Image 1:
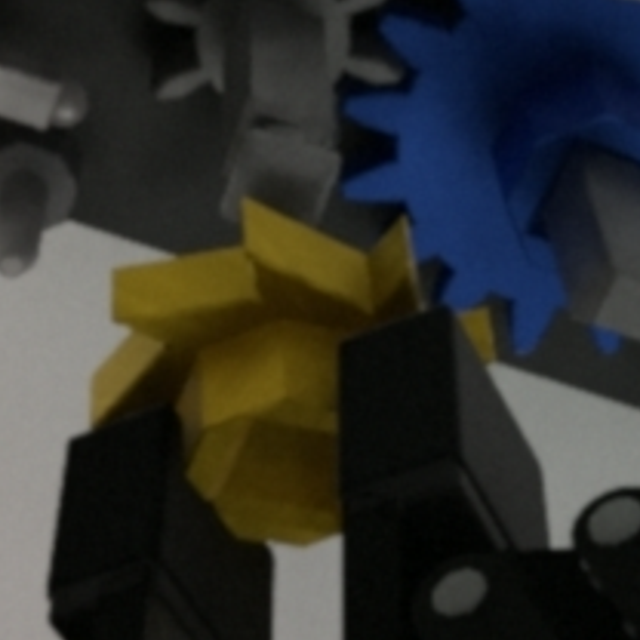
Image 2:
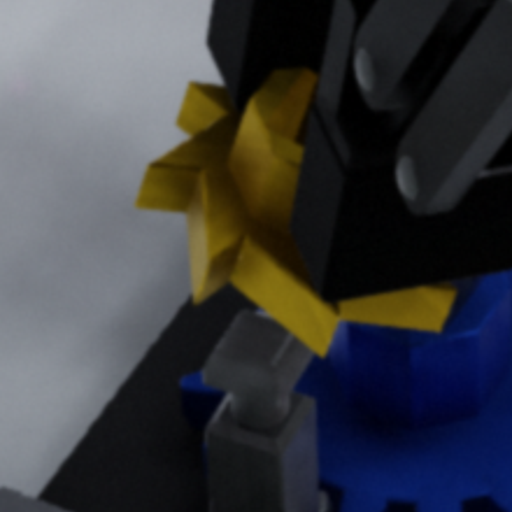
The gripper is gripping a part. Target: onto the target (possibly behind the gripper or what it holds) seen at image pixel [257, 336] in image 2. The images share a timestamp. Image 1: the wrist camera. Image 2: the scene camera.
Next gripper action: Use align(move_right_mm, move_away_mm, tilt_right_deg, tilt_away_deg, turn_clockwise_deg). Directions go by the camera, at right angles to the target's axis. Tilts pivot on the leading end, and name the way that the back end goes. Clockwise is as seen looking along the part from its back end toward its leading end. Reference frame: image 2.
align(-4.7, 0.6, -16, 1, 0)
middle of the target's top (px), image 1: (281, 203)
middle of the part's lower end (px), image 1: (286, 340)
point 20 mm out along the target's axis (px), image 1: (287, 324)
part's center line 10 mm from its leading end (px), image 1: (292, 437)
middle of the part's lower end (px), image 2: (304, 228)
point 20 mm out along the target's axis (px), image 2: (250, 181)
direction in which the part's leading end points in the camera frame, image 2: [-0.18, 0.68, 0.71]
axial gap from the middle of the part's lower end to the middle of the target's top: 14 mm
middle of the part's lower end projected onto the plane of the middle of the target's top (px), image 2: (308, 339)
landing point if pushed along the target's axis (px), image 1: (282, 253)
